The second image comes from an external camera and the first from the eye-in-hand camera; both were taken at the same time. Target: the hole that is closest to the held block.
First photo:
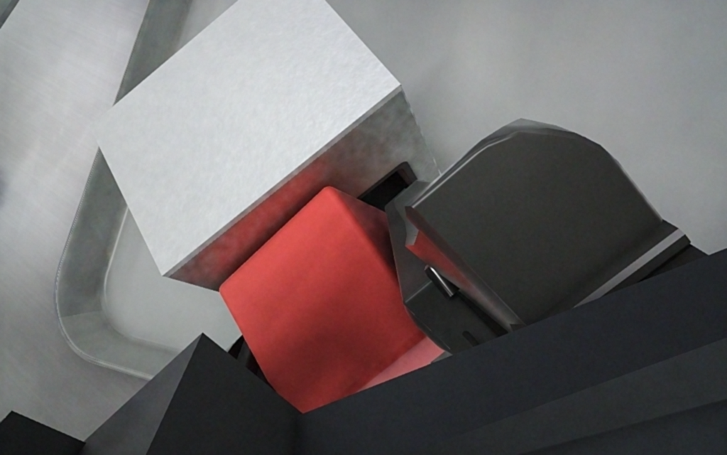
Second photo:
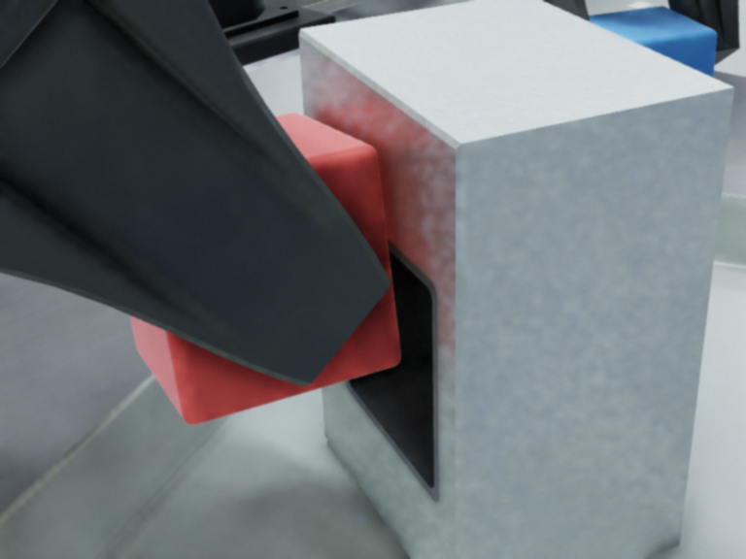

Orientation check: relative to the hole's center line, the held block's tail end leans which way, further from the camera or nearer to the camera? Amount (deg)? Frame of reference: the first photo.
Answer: 1° further

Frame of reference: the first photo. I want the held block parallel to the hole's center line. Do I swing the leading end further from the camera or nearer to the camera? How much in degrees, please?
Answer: 1° further

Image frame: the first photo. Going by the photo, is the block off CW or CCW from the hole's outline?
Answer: It's off 9° CCW.

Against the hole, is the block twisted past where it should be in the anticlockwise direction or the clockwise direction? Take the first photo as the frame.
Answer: anticlockwise

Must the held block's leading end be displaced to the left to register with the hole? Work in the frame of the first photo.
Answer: No

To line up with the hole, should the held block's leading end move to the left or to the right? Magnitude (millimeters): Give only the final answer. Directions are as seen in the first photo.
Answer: 14 mm right

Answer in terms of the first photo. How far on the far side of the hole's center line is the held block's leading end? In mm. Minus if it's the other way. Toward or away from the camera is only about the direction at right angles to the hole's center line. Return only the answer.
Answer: -15

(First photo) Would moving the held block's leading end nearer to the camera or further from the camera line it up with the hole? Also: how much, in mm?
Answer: 15 mm further
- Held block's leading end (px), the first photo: (312, 247)
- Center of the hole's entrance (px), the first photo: (366, 234)
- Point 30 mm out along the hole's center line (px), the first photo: (429, 322)
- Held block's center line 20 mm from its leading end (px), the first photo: (355, 312)
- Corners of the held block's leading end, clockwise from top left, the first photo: (213, 288), (326, 181), (393, 213), (302, 294)
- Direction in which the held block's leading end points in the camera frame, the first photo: [-0.54, -0.74, 0.39]
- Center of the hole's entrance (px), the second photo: (385, 343)
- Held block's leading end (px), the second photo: (350, 232)
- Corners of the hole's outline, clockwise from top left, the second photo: (338, 201), (432, 291), (434, 492), (348, 383)
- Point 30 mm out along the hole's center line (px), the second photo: (217, 387)
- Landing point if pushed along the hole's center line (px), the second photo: (355, 231)
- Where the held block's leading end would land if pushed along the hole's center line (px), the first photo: (310, 244)

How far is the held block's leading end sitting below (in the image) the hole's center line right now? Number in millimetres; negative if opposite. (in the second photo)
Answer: -20

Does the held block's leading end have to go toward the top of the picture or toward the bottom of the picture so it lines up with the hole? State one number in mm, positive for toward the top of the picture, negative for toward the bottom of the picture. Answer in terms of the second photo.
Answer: -20
